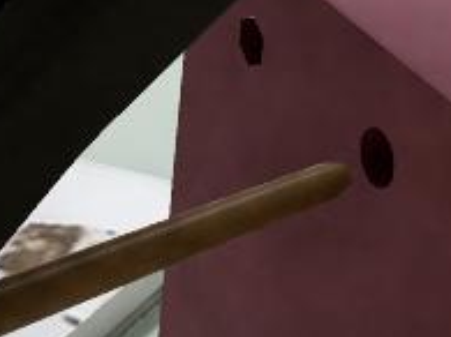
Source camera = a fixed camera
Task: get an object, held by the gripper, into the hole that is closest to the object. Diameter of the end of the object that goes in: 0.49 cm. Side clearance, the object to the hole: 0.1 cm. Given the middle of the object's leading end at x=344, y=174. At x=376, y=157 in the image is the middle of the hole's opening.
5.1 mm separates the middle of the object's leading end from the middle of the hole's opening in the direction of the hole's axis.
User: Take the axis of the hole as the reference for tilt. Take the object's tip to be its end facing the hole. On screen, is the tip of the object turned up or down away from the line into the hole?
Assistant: up

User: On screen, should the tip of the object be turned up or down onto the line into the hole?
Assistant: down

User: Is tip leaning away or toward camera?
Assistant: toward

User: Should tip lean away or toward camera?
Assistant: away

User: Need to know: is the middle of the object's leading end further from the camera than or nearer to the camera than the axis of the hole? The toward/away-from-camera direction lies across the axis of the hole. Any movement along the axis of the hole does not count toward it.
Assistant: nearer

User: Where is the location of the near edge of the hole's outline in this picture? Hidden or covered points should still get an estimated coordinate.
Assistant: x=393, y=154

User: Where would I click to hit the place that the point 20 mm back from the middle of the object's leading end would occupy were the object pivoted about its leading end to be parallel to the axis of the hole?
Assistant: x=163, y=214

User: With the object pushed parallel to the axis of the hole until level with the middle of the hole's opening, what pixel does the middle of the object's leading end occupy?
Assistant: x=385, y=165
